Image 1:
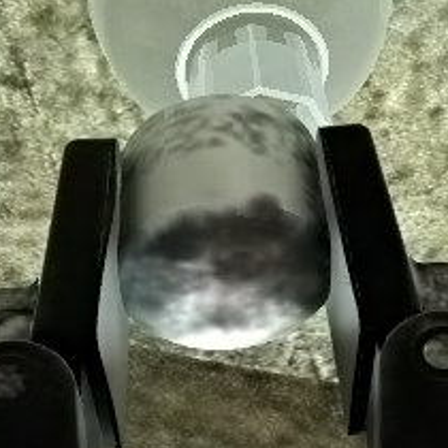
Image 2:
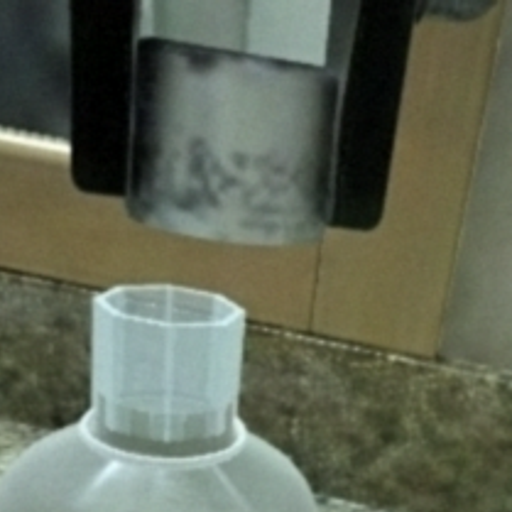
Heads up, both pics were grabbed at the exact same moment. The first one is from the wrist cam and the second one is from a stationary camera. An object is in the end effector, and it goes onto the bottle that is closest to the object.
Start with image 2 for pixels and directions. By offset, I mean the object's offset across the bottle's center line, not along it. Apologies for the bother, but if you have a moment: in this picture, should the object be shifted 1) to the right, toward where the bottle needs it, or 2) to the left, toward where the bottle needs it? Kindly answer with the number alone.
2
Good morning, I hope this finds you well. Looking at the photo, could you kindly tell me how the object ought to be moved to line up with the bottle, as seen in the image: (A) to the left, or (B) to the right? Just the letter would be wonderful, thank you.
A
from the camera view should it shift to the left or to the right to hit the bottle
to the left
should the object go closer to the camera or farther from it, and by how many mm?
farther from the camera, 7.2 mm
